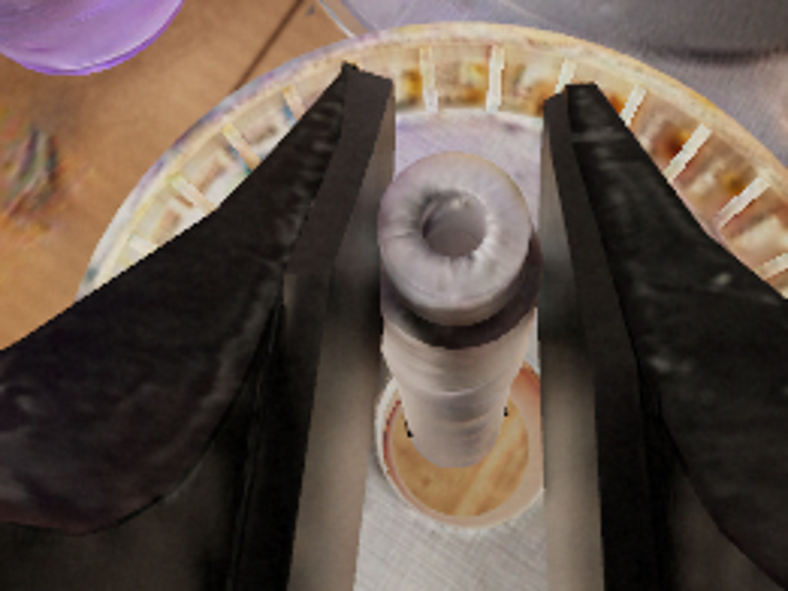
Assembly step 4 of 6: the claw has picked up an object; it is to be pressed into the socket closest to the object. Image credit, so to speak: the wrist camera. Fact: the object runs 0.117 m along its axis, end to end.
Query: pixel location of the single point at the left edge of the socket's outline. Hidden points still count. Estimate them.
(373, 432)

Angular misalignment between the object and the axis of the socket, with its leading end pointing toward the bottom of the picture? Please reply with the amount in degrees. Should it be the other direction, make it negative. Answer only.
5.1

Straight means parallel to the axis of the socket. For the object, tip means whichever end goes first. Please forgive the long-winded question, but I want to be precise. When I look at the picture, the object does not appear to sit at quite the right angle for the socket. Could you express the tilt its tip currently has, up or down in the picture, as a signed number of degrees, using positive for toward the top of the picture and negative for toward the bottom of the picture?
-5.1°

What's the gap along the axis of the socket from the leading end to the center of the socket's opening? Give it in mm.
Can't tell exactly when looking along the axis: roughly 0 to 17 mm. A side view would settle it.

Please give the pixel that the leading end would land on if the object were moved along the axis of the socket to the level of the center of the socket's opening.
(453, 419)

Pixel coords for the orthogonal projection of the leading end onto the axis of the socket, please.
(466, 431)

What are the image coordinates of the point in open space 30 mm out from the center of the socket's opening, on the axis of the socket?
(470, 424)

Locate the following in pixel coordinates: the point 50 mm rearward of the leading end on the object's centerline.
(453, 363)

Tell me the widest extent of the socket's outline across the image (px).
195 px

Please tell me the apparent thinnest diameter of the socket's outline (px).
184 px

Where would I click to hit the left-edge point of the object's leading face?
(405, 419)

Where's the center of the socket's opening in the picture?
(466, 431)

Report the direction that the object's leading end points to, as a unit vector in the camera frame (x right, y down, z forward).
[0.10, 0.41, 0.91]

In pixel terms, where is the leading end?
(453, 419)

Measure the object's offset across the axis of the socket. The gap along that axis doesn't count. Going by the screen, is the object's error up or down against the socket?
The error is up on the screen.
